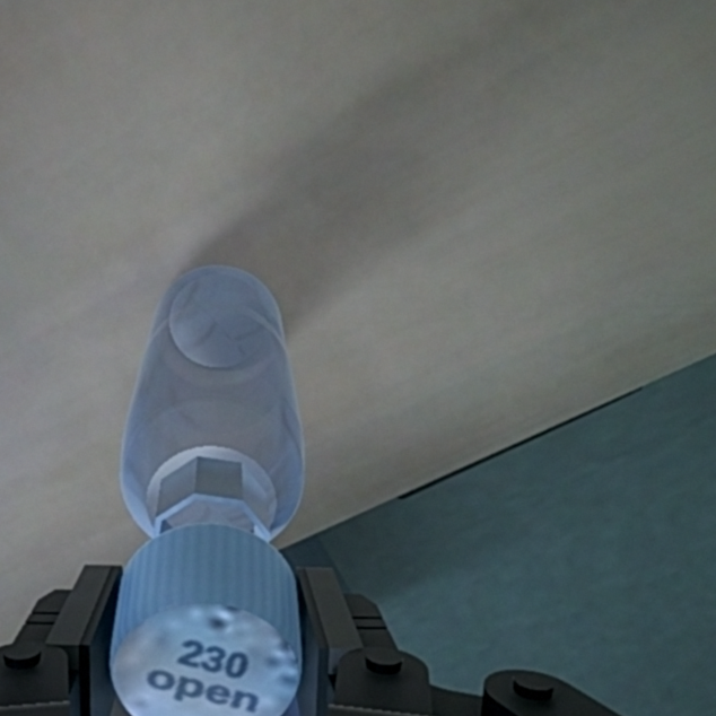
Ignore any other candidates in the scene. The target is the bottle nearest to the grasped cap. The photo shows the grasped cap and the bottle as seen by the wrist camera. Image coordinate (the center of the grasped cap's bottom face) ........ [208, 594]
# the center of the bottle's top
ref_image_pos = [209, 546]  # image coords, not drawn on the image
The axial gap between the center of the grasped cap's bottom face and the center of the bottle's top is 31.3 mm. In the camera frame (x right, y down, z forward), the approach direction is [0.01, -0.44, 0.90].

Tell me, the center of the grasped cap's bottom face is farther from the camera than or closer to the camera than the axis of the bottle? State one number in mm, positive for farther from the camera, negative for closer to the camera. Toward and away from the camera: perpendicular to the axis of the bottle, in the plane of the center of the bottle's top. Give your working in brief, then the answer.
Leading end at [208, 594], bottle at [209, 546]
Gap along the axis ≈ 31.3 mm
Pushed straight on, it lands at [211, 510]
Its miss has a component of 35.7 px closer to the camera
Scale that way ≈ 3.73 px/mm
Offset = 35.7 / 3.73 = 9.6 mm
Answer: -9.6

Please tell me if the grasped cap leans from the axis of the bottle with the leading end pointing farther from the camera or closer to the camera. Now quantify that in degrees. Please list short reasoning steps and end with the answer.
If it were straight, the grasped cap would be seen about 37° from end-on
It's seen about 38° from end-on
Its back end leans 38 - 37 = 1° farther from the camera, so its leading end points closer to the camera
Answer: Closer, 1°
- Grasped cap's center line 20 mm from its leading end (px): [205, 668]
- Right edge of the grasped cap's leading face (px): [296, 597]
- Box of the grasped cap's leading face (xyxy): [120, 520, 297, 662]
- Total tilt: 1°
